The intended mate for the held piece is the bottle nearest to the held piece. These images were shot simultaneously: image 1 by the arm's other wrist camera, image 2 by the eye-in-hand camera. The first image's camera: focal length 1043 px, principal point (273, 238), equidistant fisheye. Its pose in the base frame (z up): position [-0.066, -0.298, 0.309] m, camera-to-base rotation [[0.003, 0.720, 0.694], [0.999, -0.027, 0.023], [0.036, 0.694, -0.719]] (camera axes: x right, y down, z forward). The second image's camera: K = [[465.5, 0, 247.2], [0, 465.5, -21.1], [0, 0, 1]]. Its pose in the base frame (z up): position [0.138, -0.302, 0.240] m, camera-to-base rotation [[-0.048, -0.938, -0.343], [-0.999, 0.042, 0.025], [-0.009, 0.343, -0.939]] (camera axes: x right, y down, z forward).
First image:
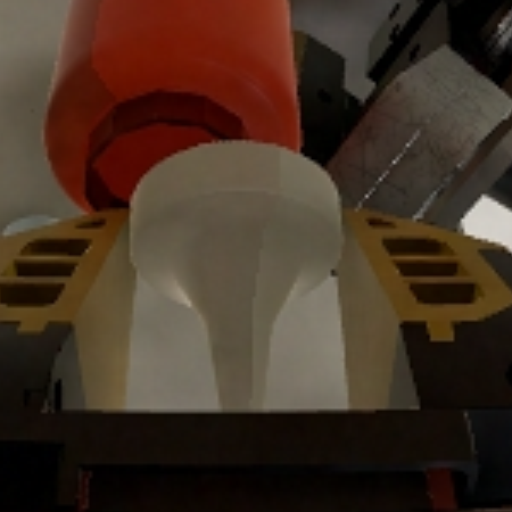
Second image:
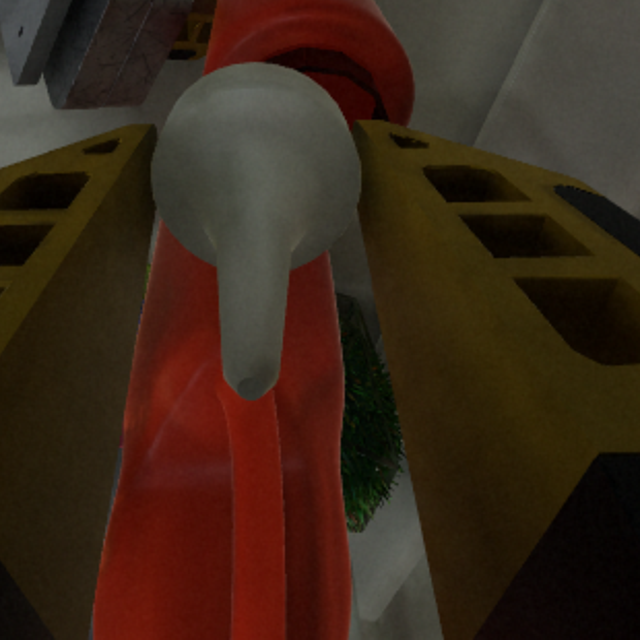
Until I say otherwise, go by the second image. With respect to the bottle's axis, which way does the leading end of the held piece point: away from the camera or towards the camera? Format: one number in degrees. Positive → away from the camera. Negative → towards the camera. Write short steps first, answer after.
Leading end at (256, 150)
30 mm back along its center line: (253, 254)
If it were straight, that would be at (257, 284)
The difference has a component of 27.2 px towards the camera
At about 4.79 px/mm, that's 27.2 / 4.79 = 5.7 mm
Its tail end leans asin(5.7 / 30) = 11° that way, so its leading end points away from the camera
So: +11
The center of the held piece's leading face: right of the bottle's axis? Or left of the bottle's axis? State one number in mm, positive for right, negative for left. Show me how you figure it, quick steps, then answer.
Leading end at (256, 150), bottle at (313, 133)
Gap along the axis ≈ 5.3 mm
Pushed straight on, it lands at (255, 134)
Its miss has a component of 57.1 px left
Scale that way ≈ 4.45 px/mm
Offset = 57.1 / 4.45 = 12.8 mm
So: -12.8
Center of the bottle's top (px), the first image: (169, 187)
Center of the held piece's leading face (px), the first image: (234, 205)
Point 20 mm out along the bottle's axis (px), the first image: (165, 258)
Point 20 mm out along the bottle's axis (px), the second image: (326, 205)
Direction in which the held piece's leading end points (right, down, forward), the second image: [0.03, -0.16, 0.99]
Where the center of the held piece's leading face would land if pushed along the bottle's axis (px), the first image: (234, 187)
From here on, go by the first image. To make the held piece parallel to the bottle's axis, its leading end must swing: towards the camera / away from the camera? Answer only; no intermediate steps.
Away
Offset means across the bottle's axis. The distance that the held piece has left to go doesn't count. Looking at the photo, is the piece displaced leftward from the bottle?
No
